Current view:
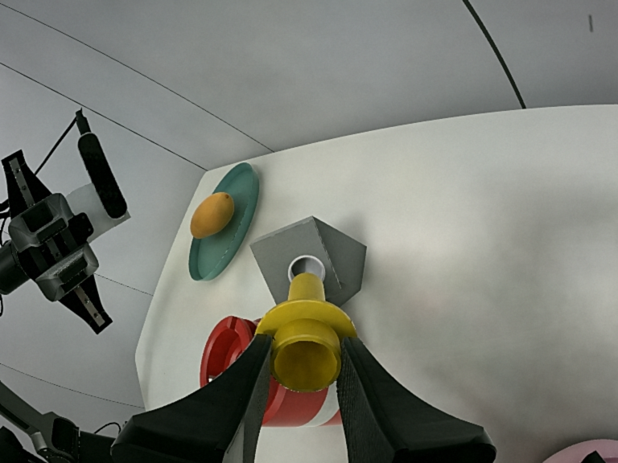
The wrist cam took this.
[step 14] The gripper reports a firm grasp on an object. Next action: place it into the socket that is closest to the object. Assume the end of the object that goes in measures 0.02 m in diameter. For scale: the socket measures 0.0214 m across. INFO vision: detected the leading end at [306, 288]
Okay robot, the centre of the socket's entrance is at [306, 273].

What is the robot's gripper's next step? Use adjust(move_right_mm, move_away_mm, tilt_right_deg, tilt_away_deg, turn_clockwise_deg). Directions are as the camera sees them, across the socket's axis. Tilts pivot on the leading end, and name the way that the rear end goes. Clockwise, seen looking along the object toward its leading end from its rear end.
adjust(-0.2, -4.4, 0, -4, 0)
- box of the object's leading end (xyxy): [289, 272, 323, 303]
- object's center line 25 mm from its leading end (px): [306, 305]
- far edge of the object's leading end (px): [306, 303]
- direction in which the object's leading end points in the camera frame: [0.00, -0.19, 0.98]
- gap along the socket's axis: 17.0 mm
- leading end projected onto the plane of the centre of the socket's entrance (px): [306, 279]
